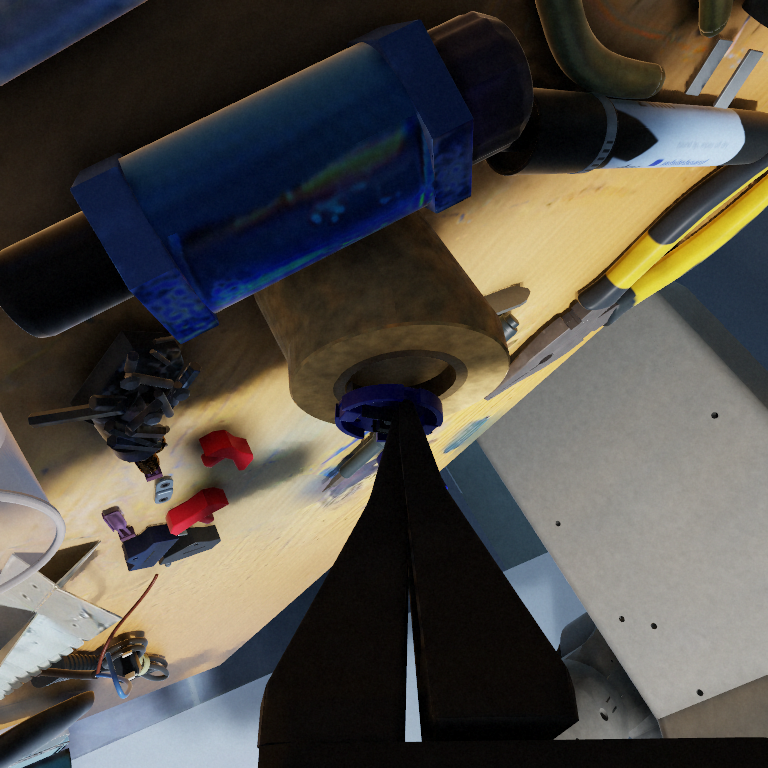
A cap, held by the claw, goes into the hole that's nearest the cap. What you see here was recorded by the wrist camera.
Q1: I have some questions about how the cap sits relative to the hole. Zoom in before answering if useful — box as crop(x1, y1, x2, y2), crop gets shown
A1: crop(290, 270, 520, 500)
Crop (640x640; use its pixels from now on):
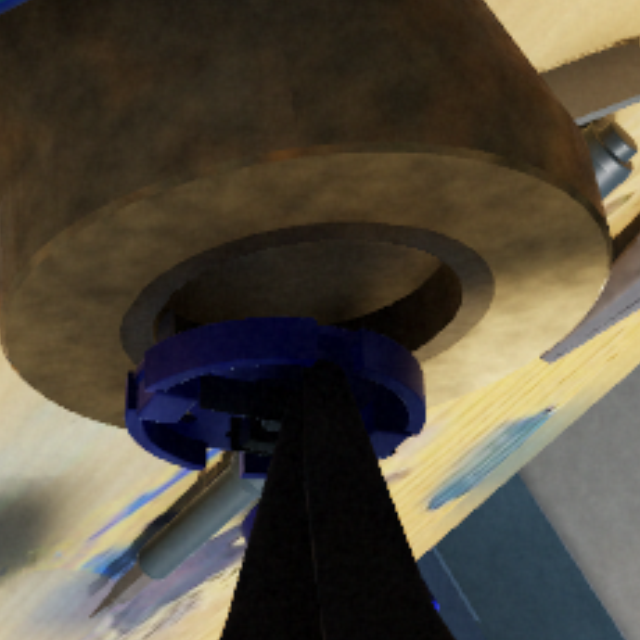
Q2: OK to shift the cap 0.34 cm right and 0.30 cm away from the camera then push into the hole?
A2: No. Tilt the cap's back end 6° right, pivoting on its leading end. Then make that move, and guide it straight in.
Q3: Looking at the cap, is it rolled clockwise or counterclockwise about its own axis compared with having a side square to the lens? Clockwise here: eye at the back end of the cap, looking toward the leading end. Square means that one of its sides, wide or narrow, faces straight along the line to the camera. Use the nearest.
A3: Clockwise
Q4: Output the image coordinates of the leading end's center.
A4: (274, 336)
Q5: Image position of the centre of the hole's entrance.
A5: (308, 318)
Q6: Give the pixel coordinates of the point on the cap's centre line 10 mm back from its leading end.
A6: (275, 436)
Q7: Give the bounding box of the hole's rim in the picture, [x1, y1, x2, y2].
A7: [152, 240, 461, 385]
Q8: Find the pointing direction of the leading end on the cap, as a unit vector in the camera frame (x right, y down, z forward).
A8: [-0.01, -0.89, 0.46]
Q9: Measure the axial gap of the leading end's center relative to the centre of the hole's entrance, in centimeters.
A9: 0.29 cm
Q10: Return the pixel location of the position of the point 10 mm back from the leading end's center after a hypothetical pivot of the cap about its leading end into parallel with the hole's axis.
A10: (288, 435)
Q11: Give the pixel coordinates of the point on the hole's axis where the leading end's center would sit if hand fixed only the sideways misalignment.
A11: (312, 345)
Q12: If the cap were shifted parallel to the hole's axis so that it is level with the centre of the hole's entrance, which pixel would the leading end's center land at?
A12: (270, 309)
